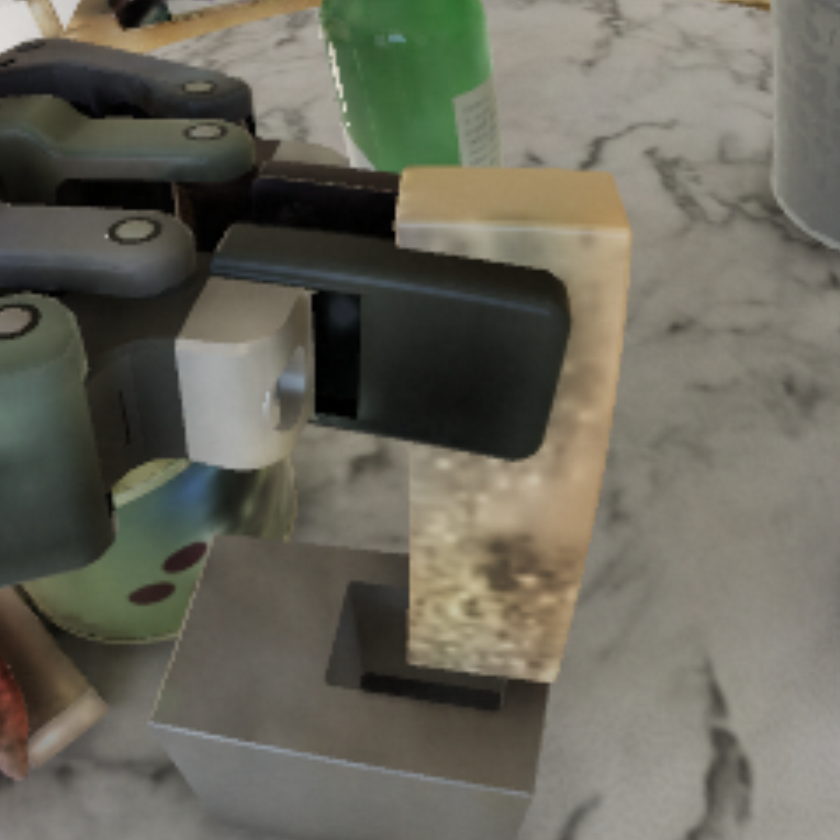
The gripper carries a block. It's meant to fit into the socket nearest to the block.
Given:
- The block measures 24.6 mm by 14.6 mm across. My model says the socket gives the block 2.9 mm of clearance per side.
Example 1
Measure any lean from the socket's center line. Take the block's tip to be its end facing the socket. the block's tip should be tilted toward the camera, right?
no
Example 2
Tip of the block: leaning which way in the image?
Left
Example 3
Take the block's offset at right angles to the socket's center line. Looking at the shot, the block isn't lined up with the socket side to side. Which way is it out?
Right
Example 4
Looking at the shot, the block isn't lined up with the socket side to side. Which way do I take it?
Left
